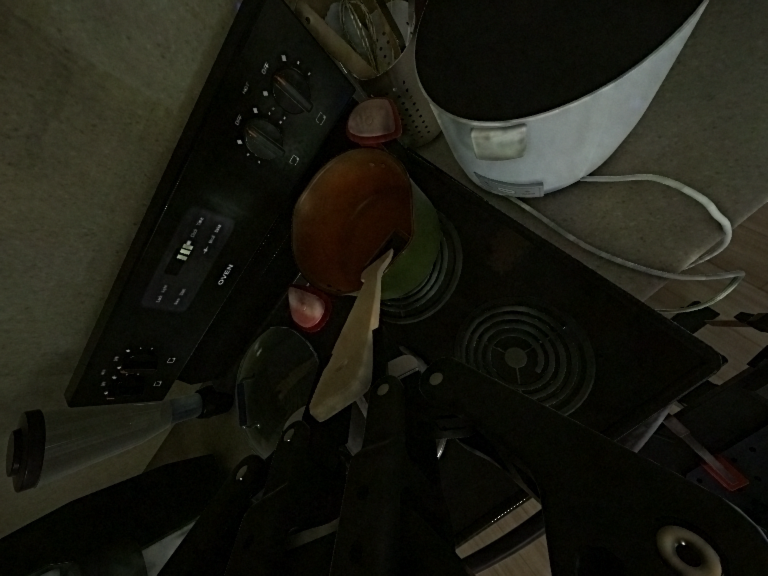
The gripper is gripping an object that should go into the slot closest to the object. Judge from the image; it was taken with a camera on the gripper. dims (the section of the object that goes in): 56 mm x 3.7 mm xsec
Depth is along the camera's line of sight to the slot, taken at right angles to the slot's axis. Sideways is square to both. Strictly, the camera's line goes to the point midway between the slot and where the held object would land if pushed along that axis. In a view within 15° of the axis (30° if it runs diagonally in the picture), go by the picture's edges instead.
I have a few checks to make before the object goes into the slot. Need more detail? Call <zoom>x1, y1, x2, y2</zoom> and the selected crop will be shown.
<zoom>270, 220, 440, 390</zoom>
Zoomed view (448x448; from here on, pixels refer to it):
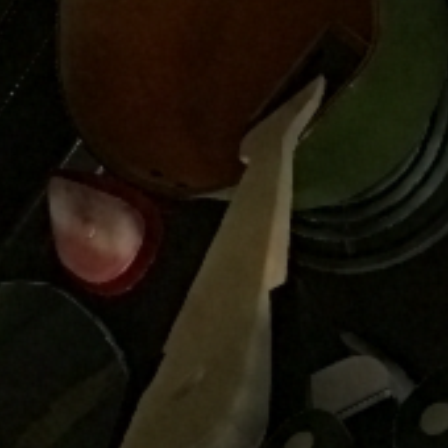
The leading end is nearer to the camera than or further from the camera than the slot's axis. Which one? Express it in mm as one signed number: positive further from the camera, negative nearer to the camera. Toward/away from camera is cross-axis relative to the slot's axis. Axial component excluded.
4.6
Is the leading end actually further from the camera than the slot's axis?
yes
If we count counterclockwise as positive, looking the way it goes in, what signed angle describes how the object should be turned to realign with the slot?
12.8°
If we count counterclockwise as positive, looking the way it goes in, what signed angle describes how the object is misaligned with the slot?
-12.8°
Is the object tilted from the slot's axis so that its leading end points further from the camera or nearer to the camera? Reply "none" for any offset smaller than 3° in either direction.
further
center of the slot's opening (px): (293, 86)
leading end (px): (285, 104)
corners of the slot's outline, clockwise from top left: (319, 48), (325, 53), (268, 122), (262, 118)
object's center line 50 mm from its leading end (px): (280, 121)
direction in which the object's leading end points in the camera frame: [0.03, -0.28, 0.96]
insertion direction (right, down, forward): [0.11, -0.43, 0.90]
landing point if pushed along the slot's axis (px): (290, 93)
